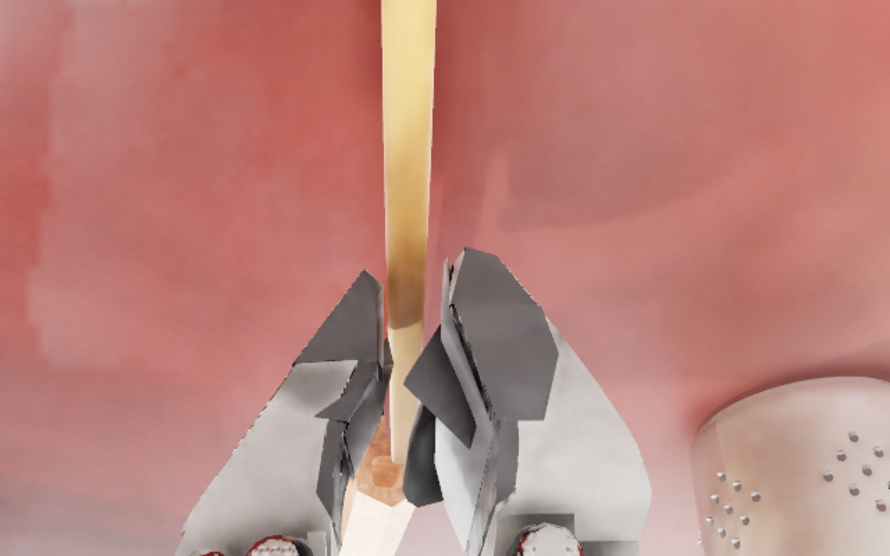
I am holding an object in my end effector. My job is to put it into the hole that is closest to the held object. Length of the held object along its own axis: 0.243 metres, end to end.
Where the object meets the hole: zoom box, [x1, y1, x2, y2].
[340, 380, 480, 520]
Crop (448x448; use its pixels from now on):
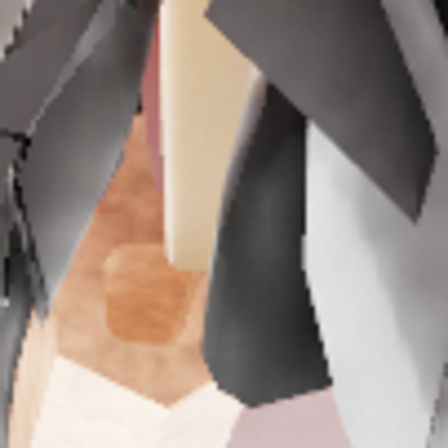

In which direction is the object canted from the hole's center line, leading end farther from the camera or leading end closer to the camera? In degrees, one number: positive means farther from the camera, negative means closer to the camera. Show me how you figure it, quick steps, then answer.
If it were straight, the object would be seen about 26° from end-on
It's seen about 19° from end-on
Its rear end leans 26 - 19 = 7° closer to the camera, so its leading end points farther from the camera
Answer: 7

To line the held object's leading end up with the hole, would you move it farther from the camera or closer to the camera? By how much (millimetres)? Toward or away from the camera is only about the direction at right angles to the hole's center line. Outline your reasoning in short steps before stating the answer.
Leading end at [207, 235], hole at [157, 293]
Gap along the axis ≈ 3.0 mm
Pushed straight in, it lands at [202, 251]
Its miss has a component of 55.4 px farther from the camera
Scale that way ≈ 11.77 px/mm
Offset = 55.4 / 11.77 = 4.7 mm
Answer: 4.7 mm closer

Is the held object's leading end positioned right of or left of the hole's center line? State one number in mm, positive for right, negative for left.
2.2

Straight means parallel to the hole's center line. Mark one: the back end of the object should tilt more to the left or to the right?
right

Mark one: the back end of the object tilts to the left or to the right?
left
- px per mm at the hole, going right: 12.8
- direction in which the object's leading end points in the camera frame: [-0.04, 0.51, 0.86]
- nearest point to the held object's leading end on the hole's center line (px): [162, 278]
